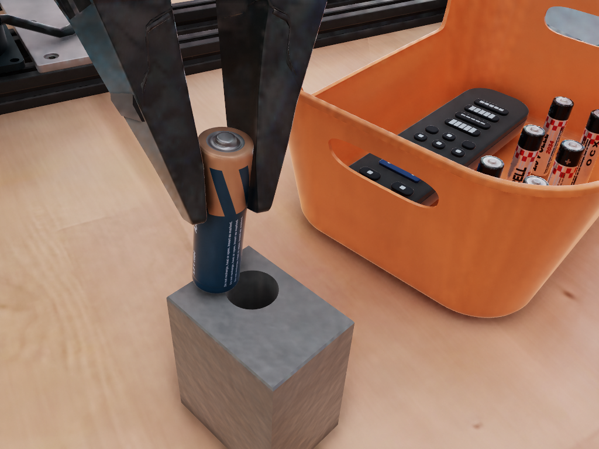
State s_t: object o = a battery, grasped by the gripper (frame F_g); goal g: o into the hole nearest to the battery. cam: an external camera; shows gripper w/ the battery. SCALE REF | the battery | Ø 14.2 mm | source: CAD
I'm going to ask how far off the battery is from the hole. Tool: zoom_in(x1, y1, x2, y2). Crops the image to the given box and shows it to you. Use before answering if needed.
zoom_in(110, 120, 330, 340)
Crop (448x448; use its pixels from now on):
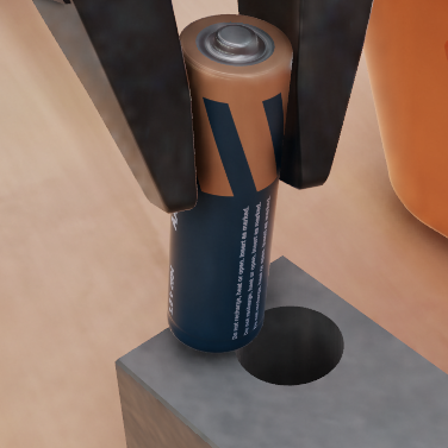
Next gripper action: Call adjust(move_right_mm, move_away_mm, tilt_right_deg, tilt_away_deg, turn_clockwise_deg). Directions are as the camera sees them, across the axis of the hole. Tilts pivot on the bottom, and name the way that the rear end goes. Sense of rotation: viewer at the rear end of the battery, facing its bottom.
adjust(10.8, -4.5, -5, 1, 0)
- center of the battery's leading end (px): (215, 319)
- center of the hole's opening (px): (289, 344)
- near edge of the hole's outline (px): (292, 385)
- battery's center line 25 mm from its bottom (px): (224, 191)
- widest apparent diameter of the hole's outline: 109 px
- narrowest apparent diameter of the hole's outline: 79 px
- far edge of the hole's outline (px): (287, 306)
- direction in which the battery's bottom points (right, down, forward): [-0.14, 0.75, 0.65]
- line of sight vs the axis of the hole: 43.3°
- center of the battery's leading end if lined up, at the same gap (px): (289, 338)
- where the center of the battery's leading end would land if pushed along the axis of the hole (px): (215, 325)
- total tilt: 5.4°
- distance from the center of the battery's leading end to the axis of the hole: 11.7 mm
